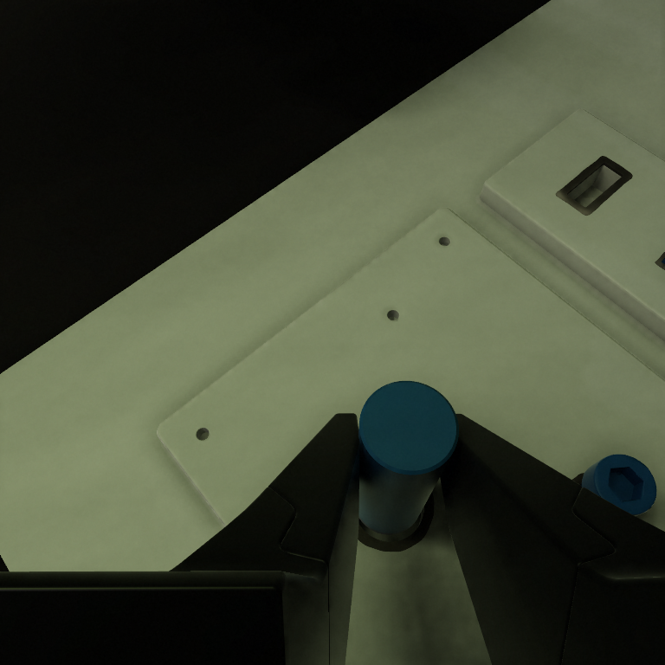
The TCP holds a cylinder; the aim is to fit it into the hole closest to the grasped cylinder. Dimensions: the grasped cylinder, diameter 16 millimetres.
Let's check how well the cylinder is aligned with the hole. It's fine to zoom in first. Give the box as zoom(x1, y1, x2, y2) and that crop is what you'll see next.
zoom(310, 410, 470, 570)
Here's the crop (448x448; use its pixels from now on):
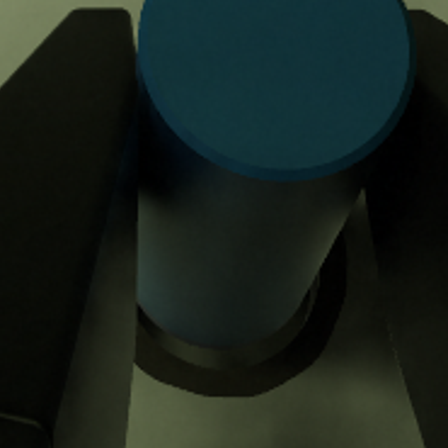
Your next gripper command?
Tilt the cylinder's back end 3 deg toward the bottom of the picture, pivoting on its lower end. Shift the cylinder 0.6 mm right. Then slide it straight in.
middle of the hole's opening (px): [220, 264]
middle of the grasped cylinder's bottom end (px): [216, 251]
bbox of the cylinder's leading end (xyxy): [121, 157, 311, 351]
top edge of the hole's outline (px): [216, 164]
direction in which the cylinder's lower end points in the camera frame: [0.01, 0.50, 0.86]
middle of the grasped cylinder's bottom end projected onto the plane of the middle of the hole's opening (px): [213, 260]
